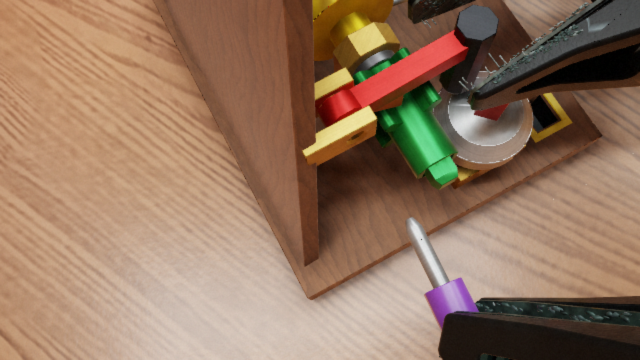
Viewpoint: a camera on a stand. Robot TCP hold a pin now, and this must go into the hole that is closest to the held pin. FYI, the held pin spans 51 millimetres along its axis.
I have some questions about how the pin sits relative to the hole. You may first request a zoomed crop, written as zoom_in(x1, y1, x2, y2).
zoom_in(290, 110, 510, 330)
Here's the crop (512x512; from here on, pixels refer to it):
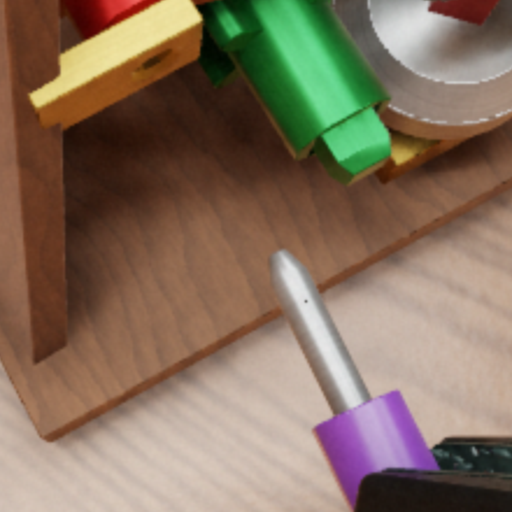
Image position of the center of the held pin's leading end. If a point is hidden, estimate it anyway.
[276, 252]
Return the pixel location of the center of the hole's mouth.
[156, 64]
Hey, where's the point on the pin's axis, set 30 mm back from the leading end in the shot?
[370, 441]
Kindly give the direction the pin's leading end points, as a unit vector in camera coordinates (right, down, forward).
[-0.39, -0.87, 0.30]
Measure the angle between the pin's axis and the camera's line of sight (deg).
80°
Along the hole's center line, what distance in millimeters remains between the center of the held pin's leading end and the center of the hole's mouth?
33 mm
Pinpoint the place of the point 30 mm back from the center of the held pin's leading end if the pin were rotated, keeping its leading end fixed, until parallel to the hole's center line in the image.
[386, 433]
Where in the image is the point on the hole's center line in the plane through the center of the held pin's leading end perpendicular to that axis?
[270, 252]
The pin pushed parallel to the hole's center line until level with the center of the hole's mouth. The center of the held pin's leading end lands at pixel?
[164, 68]
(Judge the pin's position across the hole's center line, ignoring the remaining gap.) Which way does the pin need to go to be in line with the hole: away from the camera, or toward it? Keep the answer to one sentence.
It needs to go toward the camera.
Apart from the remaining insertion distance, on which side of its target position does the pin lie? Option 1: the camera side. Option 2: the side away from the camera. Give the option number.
2
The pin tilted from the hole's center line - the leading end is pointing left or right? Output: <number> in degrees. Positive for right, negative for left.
+5
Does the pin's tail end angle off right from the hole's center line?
No
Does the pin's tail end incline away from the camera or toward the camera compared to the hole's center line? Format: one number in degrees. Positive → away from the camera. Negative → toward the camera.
-3
